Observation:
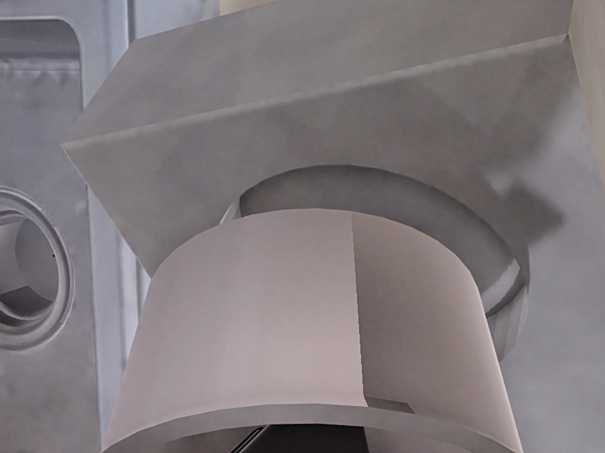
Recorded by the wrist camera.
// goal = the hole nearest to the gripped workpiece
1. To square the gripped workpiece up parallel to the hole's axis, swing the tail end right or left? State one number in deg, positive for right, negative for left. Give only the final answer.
-16
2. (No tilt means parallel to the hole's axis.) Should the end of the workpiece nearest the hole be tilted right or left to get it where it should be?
right
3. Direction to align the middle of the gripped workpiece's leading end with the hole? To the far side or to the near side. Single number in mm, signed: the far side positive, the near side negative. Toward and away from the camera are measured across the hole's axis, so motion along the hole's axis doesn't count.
13
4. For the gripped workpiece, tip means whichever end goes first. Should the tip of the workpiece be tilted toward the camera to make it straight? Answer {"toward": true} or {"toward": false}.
{"toward": false}
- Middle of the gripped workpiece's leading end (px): (311, 318)
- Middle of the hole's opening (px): (363, 291)
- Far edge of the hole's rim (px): (331, 380)
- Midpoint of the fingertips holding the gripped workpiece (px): (303, 422)
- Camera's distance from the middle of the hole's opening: 17.8 cm
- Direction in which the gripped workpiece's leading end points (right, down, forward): [0.03, -0.83, 0.56]
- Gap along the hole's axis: 21 mm
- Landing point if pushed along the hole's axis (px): (341, 236)
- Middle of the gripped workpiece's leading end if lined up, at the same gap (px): (337, 373)
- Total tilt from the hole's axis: 16°
